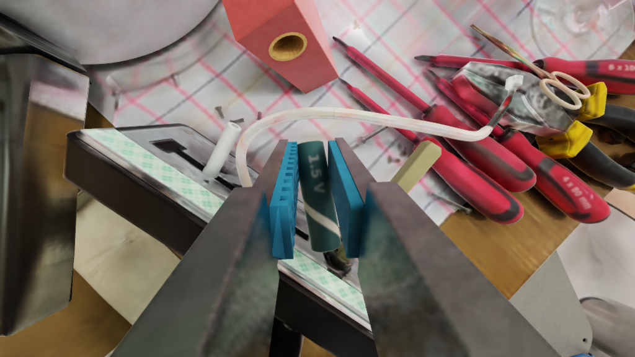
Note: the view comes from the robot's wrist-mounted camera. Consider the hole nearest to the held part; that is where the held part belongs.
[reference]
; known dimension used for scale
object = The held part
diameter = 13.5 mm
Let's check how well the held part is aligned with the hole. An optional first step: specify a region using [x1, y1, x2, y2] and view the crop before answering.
[130, 0, 410, 280]
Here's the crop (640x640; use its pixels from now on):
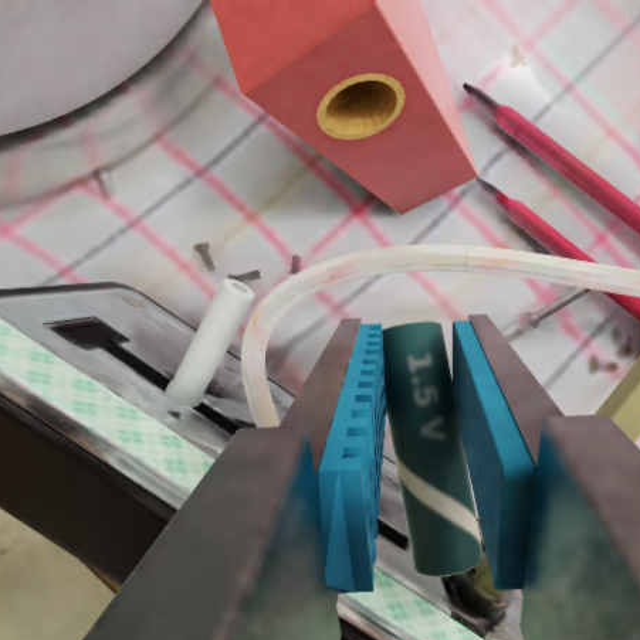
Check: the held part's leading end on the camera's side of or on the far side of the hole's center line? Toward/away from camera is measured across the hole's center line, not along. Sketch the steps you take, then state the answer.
Leading end at (407, 329), hole at (361, 109)
Gap along the axis ≈ 44.5 mm
Pushed straight in, it lands at (335, 111)
Its miss has a component of 6.9 px towards the camera
Scale that way ≈ 3.41 px/mm
Offset = 6.9 / 3.41 = 2.0 mm
Answer: camera's side
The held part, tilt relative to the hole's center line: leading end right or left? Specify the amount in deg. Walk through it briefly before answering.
Leading end at (407, 329)
30 mm back along its center line: (434, 480)
If it were straight, that would be at (455, 475)
The difference has a component of 21.4 px left
At about 5.14 px/mm, that's 21.4 / 5.14 = 4.2 mm
Its rear end leans asin(4.2 / 30) = 8° that way, so its leading end points right
Answer: right, 8°
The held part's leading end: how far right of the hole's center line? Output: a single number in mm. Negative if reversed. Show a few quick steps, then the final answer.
Leading end at (407, 329), hole at (361, 109)
Gap along the axis ≈ 44.5 mm
Pushed straight in, it lands at (335, 111)
Its miss has a component of 25.2 px left
Scale that way ≈ 5.1 px/mm
Offset = 25.2 / 5.1 = 4.9 mm
Answer: -4.9
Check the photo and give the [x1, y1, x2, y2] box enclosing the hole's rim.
[325, 80, 397, 134]
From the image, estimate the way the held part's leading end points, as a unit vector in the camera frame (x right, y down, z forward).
[-0.18, -0.98, 0.01]
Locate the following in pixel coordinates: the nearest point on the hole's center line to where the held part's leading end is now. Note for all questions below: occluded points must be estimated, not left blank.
(431, 322)
